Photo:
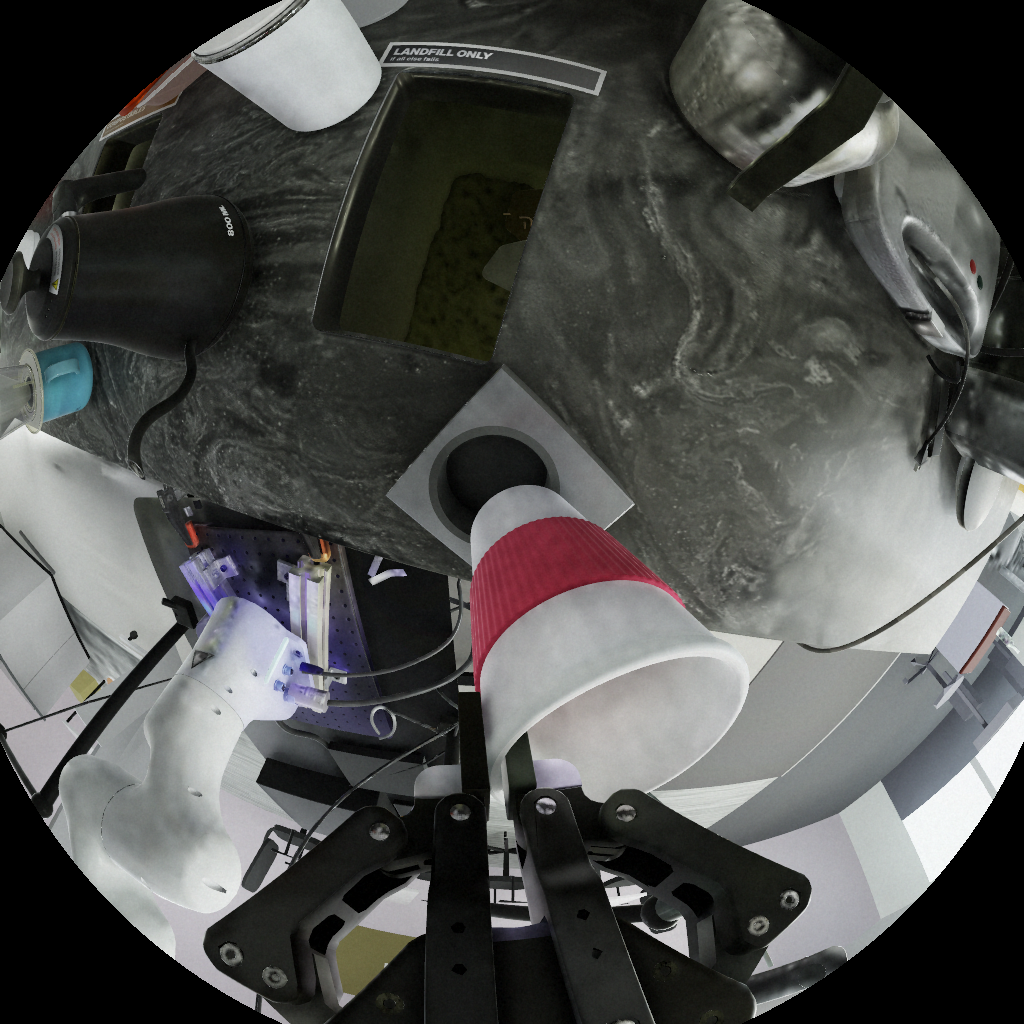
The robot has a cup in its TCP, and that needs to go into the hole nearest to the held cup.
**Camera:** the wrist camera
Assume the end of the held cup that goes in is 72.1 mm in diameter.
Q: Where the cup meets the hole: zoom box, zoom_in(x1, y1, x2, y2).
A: zoom_in(260, 300, 780, 820)
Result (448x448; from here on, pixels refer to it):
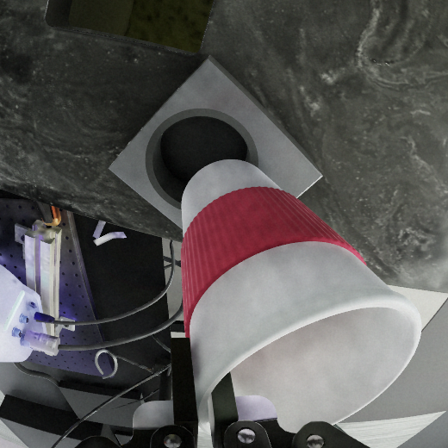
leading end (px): (227, 202)
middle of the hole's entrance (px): (201, 164)
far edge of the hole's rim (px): (200, 207)
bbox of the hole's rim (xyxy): [152, 116, 250, 207]
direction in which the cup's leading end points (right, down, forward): [-0.18, -0.37, 0.91]
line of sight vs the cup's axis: 28°
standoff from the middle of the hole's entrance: 11.3 mm
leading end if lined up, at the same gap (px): (200, 170)
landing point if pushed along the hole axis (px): (227, 195)
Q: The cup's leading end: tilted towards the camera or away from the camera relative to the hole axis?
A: away
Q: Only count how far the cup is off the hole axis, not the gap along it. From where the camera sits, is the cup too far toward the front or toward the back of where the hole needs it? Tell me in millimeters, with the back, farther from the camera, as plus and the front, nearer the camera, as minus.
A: +24.9 mm
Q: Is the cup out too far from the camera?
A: Yes
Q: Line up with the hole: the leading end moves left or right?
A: left
